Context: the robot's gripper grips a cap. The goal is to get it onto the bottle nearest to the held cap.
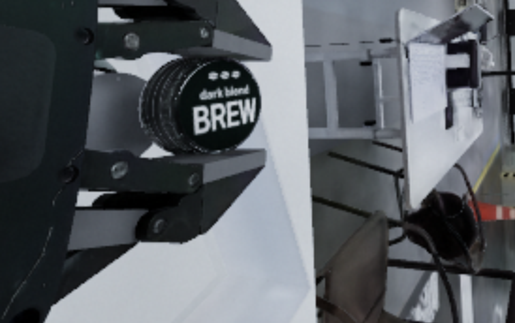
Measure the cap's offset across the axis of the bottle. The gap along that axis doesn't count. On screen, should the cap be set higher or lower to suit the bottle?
lower

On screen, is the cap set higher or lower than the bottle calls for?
higher

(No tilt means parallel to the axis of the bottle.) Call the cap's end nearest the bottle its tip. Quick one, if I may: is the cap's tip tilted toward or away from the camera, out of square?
Away

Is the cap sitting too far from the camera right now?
Yes

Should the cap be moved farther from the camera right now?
No
